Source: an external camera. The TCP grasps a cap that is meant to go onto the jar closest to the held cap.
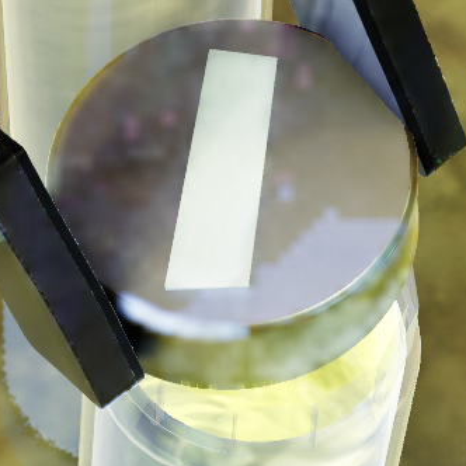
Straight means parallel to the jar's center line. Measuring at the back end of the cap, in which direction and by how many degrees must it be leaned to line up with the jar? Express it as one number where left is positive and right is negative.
-5°

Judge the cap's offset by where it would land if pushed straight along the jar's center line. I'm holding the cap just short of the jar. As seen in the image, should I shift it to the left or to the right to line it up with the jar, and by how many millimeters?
To the right, 3.7 mm

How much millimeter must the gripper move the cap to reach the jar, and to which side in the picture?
3.7 mm to the right

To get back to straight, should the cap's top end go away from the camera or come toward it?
Away

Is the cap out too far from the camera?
Yes

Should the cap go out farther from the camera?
No
